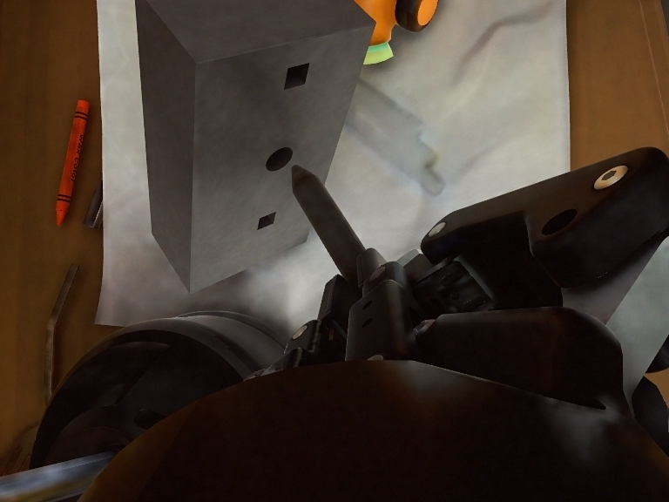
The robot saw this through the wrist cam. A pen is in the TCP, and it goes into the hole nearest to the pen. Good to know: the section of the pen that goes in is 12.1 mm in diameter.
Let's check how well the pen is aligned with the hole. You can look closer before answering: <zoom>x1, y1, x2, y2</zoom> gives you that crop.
<zoom>240, 100, 370, 230</zoom>
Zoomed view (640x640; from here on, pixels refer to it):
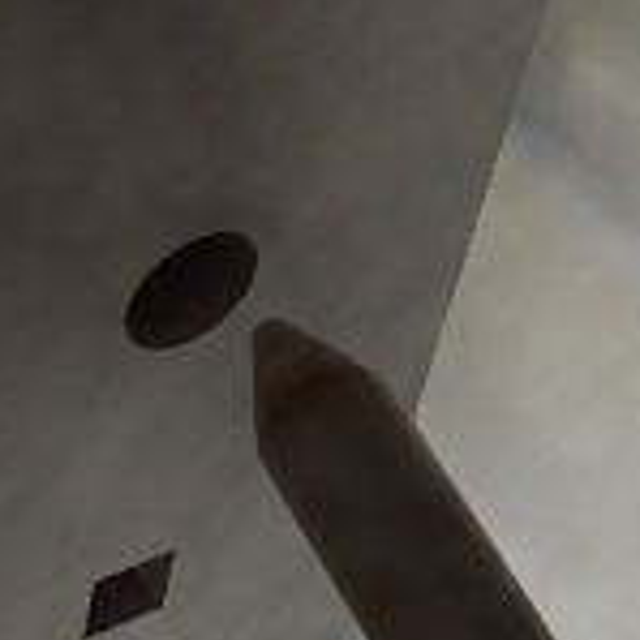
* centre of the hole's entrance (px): (192, 291)
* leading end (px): (266, 329)
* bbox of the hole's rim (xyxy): [125, 231, 257, 350]
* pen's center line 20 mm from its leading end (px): (364, 486)
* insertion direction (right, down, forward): [-0.58, -0.73, 0.36]
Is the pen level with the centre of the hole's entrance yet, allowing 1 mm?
no
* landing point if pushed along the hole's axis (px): (211, 261)
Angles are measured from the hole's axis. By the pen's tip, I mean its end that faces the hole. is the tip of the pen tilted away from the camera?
yes
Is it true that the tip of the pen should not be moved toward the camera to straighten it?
No
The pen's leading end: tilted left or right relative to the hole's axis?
right
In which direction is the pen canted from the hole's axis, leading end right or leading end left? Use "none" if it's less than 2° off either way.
right
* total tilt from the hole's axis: 14.4°
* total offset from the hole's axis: 3.4 mm
